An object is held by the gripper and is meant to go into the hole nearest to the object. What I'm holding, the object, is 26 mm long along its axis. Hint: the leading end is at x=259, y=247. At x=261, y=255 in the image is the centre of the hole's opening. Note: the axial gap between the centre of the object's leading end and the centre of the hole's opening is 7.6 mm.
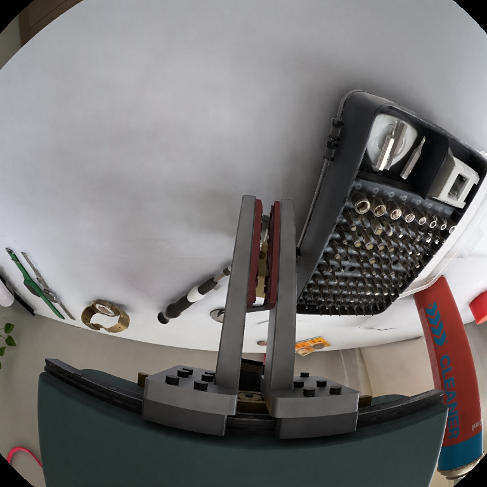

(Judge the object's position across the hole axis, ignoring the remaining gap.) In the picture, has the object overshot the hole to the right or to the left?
It has overshot to the left.
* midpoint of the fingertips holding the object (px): x=266, y=210
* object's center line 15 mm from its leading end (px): x=262, y=232
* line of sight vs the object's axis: 30°
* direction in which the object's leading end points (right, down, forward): [-0.05, 0.50, 0.87]
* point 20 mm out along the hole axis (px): x=268, y=236
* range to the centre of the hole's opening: 12.3 cm
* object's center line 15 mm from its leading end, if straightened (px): x=264, y=232
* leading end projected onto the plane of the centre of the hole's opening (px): x=256, y=254
